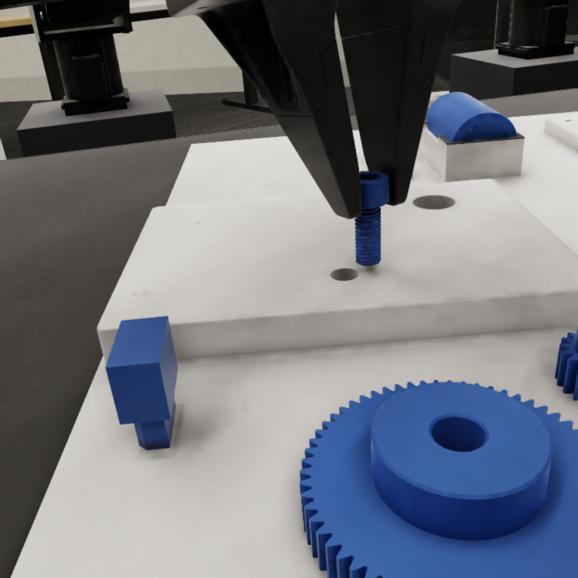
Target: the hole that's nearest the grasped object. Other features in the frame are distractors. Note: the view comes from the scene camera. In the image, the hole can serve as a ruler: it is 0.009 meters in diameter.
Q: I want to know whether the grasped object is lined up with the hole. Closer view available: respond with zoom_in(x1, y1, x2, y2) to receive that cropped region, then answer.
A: zoom_in(300, 170, 430, 300)
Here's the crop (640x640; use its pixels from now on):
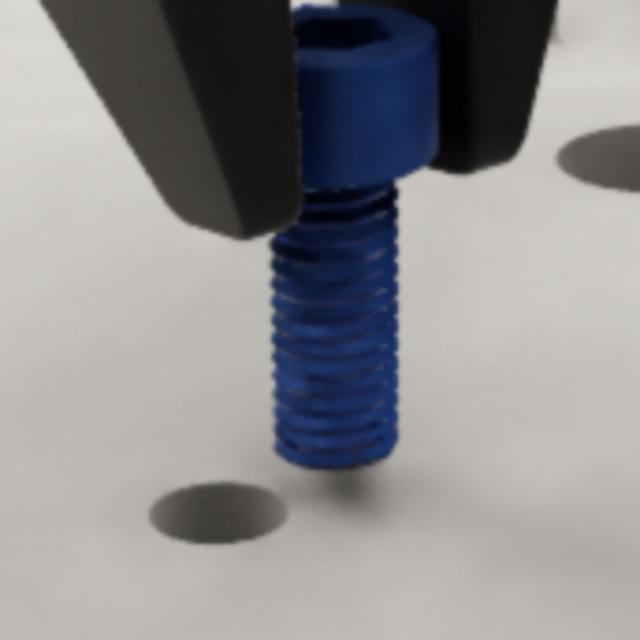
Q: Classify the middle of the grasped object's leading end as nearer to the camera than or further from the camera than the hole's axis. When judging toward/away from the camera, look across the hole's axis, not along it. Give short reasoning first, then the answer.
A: Bottom at (336, 448), hole at (219, 511)
Gap along the axis ≈ 2.8 mm
Pushed straight in, it lands at (336, 486)
Its miss has a component of 21.5 px further from the camera
Scale that way ≈ 6.71 px/mm
Offset = 21.5 / 6.71 = 3.2 mm
So: further
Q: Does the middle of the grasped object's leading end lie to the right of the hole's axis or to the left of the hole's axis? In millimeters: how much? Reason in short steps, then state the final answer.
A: Bottom at (336, 448), hole at (219, 511)
Gap along the axis ≈ 2.8 mm
Pushed straight in, it lands at (336, 486)
Its miss has a component of 118.1 px to the right
Scale that way ≈ 15.37 px/mm
Offset = 118.1 / 15.37 = 7.7 mm
So: right, 7.7 mm
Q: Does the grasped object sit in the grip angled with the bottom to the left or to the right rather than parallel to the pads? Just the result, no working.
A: left
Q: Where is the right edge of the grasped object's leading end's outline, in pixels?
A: (400, 446)
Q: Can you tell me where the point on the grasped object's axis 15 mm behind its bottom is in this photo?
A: (332, 234)
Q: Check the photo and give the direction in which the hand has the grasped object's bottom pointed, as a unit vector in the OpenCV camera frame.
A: [0.07, 0.88, 0.46]
